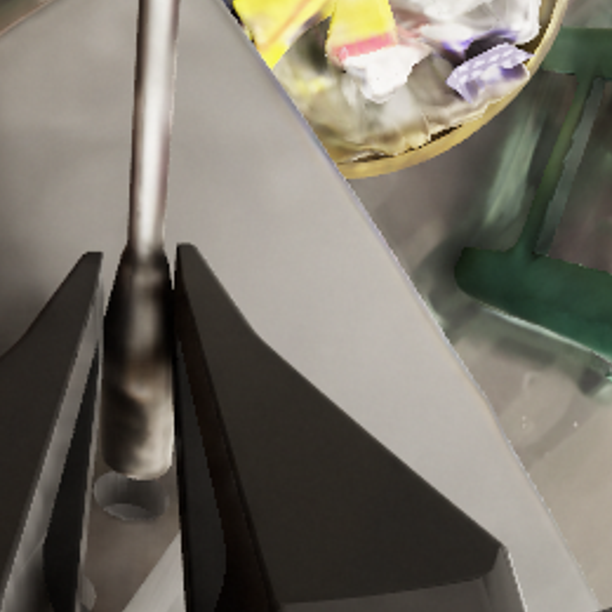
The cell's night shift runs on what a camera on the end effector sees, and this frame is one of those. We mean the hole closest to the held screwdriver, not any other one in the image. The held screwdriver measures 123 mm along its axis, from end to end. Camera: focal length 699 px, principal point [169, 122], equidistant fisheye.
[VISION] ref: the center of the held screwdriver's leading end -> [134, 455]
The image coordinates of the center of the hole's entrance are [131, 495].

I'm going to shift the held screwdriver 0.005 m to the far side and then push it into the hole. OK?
No. That move goes the wrong way. Tilt the held screwdriver's tail end 3.4 deg to the far side, pivoting on its leading end. Shift the held screwdriver 0.005 m to the near side. Then guide it straight in.
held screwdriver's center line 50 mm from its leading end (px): [146, 243]
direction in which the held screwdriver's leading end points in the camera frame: [-0.07, 0.93, 0.36]
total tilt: 3.4 deg
